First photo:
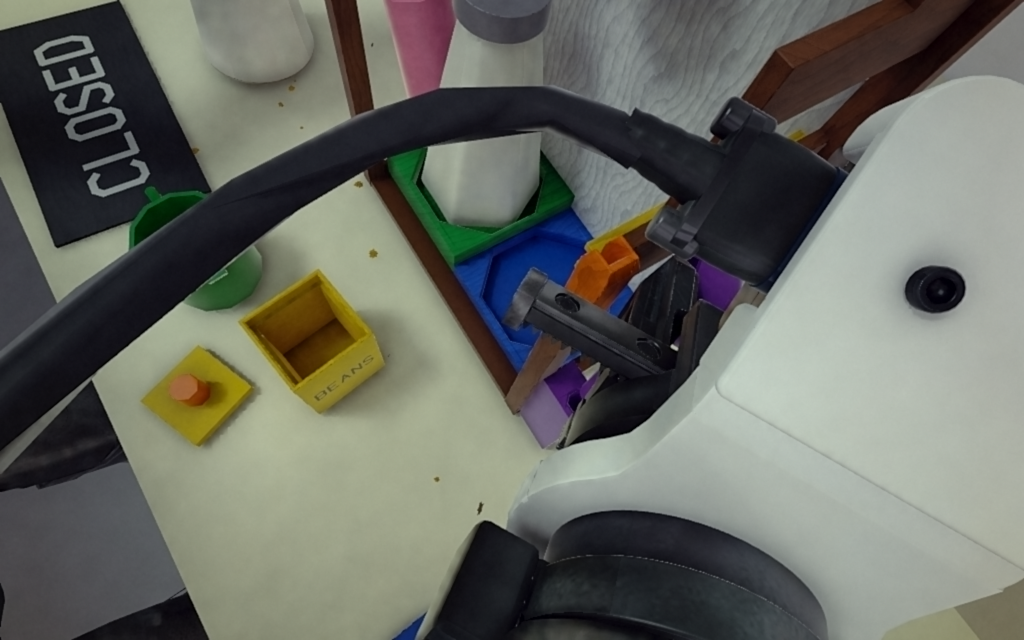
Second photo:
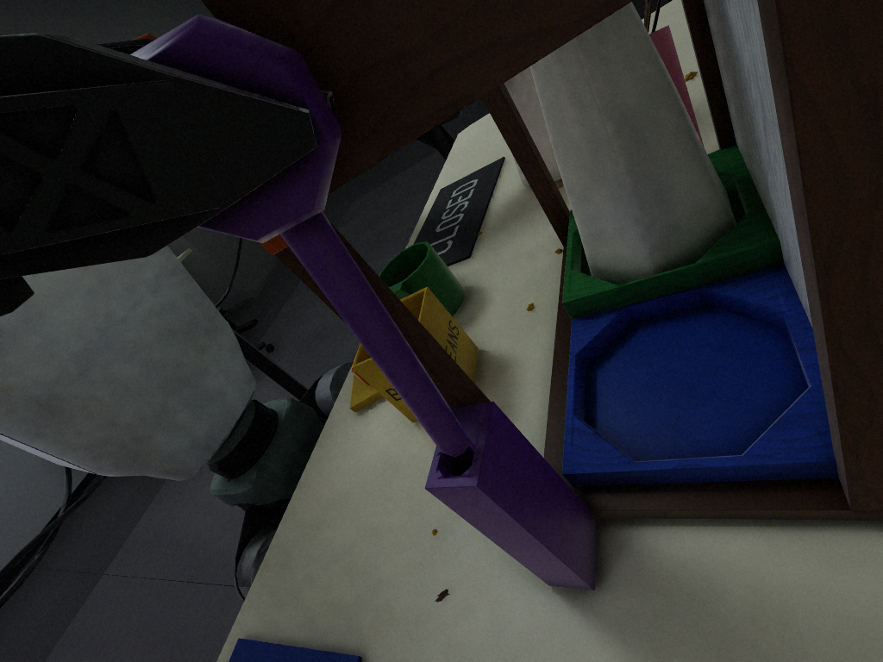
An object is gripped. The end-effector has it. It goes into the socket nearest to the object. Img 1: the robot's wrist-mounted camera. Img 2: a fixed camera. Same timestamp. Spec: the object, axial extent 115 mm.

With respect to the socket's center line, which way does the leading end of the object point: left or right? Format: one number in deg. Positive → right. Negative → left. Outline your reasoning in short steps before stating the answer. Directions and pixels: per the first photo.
Leading end at [586, 395]
50 mm back along its center line: [628, 355]
If it were straight, that would be at [617, 369]
The difference has a component of 12.5 px right
At about 2.29 px/mm, that's 12.5 / 2.29 = 5.5 mm
Its tail end leans asin(5.5 / 50) = 6° that way, so its leading end points left
So: -6
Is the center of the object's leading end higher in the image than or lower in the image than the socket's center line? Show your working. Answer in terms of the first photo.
Leading end at [586, 395], socket at [579, 401]
Gap along the axis ≈ 4.8 mm
Pushed straight in, it lands at [584, 397]
Its miss has a component of 4.5 px up in the image
Scale that way ≈ 1.92 px/mm
Offset = 4.5 / 1.92 = 2.3 mm
So: Higher
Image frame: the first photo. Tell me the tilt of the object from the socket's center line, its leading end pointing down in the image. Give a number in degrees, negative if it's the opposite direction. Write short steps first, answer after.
Leading end at [586, 395]
50 mm back along its center line: [628, 355]
If it were straight, that would be at [617, 369]
The difference has a component of 15.3 px up in the image
At about 2.29 px/mm, that's 15.3 / 2.29 = 6.7 mm
Its tail end leans asin(6.7 / 50) = 8° that way, so its leading end points down in the image
So: 8
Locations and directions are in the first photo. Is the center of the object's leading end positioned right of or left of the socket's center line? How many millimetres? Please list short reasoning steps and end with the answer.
Leading end at [586, 395], socket at [579, 401]
Gap along the axis ≈ 4.8 mm
Pushed straight in, it lands at [584, 397]
Its miss has a component of 4.6 px right
Scale that way ≈ 1.9 px/mm
Offset = 4.6 / 1.9 = 2.4 mm
So: 2.4 mm right
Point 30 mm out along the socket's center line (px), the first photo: [595, 388]
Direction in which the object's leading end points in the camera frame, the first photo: [-0.23, 0.46, 0.86]
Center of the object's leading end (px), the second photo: [457, 447]
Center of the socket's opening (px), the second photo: [456, 457]
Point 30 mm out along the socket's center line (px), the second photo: [398, 405]
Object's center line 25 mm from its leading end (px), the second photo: [422, 396]
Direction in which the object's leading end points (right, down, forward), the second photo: [0.41, 0.71, 0.57]
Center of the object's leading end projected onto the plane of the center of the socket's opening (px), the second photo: [465, 454]
